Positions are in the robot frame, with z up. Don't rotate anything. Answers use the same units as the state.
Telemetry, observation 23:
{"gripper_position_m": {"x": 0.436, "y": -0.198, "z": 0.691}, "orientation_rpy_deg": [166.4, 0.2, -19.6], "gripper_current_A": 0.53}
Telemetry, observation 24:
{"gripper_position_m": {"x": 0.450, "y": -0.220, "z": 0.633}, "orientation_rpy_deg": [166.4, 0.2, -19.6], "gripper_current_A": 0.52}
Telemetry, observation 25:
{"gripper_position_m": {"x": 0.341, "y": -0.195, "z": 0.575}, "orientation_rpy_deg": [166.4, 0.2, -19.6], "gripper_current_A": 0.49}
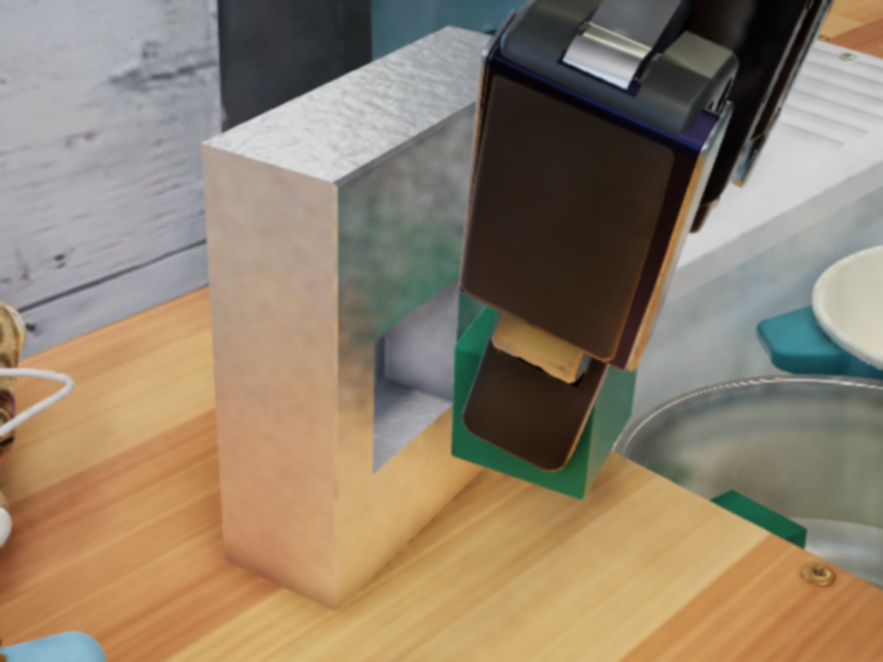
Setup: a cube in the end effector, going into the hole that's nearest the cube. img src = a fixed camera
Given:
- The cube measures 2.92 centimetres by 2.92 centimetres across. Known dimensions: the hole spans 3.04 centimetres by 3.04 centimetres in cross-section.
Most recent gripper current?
0.49 A

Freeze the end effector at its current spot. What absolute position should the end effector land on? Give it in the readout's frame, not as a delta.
{"x": 0.341, "y": -0.195, "z": 0.575}
